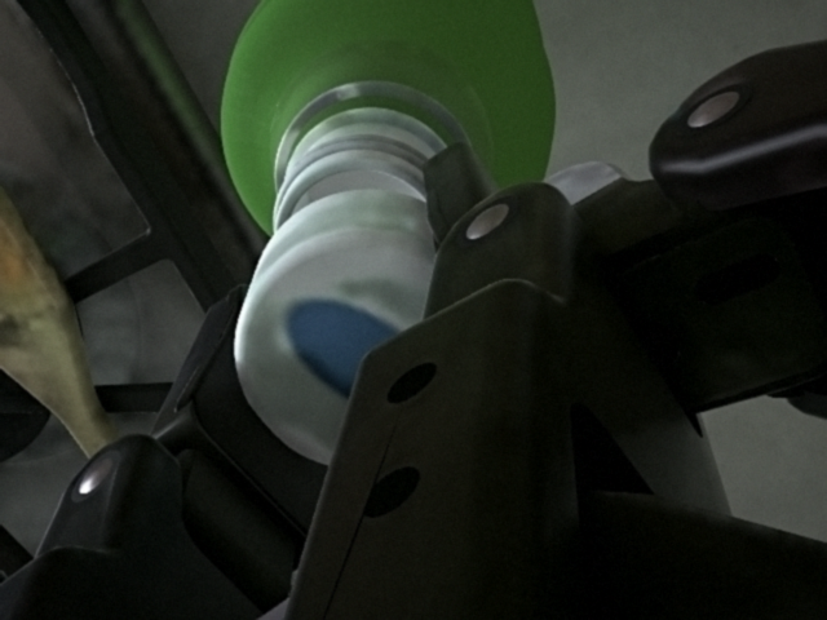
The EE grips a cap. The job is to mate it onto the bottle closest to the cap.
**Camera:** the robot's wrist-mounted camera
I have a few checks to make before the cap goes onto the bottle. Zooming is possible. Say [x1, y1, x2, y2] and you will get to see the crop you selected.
[220, 100, 590, 470]
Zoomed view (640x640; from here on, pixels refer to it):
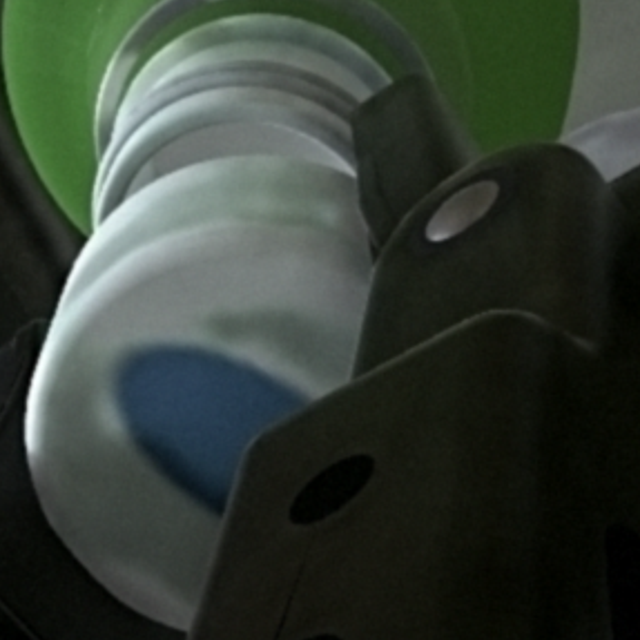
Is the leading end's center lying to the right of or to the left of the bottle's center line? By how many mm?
Right, 2.4 mm
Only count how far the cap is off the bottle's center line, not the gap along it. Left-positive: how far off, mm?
-2.4 mm
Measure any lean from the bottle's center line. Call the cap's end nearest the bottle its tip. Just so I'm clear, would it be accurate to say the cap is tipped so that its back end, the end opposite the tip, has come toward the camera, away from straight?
Yes
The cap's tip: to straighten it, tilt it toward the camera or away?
Toward, by 6°.
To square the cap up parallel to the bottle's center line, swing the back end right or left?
Left
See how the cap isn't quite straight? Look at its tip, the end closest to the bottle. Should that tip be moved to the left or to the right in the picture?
Right
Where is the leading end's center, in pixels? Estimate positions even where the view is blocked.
(261, 352)
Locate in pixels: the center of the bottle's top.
(247, 250)
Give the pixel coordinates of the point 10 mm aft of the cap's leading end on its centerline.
(257, 408)
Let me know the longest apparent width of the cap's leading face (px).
407 px
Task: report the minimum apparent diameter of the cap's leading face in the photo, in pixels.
375 px
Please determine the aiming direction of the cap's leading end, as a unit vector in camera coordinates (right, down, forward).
[-0.01, -0.39, 0.92]
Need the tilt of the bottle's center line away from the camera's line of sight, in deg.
24 degrees
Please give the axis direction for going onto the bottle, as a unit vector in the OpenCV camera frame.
[0.03, -0.47, 0.88]
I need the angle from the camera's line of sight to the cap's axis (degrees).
22 degrees
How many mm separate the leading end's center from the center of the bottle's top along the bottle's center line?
16.7 mm
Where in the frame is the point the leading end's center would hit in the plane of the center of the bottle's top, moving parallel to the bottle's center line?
(275, 259)
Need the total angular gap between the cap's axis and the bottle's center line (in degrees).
6 degrees
